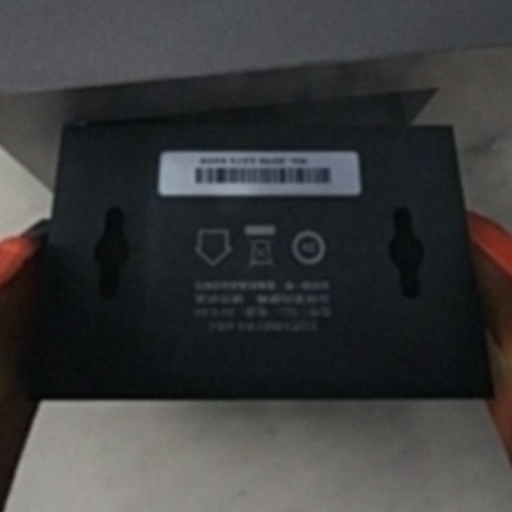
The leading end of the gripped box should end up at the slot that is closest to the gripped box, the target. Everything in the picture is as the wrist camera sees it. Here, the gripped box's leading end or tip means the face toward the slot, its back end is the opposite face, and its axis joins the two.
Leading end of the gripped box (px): (256, 143)
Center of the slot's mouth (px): (252, 126)
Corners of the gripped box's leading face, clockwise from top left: (62, 124), (452, 125), (419, 159), (89, 159)
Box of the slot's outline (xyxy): [60, 87, 440, 160]
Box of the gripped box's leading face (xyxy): [62, 124, 452, 159]
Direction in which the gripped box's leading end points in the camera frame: [0.00, -0.93, 0.38]
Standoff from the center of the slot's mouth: 5.0 mm
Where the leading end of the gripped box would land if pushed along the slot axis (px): (253, 123)

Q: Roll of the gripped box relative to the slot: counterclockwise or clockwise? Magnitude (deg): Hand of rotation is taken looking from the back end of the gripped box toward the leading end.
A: Counterclockwise, 1°

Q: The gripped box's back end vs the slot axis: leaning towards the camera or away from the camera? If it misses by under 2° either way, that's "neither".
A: neither

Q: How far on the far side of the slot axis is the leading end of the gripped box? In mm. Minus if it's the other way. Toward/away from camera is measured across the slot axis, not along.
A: -1.6

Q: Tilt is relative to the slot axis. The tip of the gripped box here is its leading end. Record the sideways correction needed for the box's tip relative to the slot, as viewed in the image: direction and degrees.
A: Left, 7°

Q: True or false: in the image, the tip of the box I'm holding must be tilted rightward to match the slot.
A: False
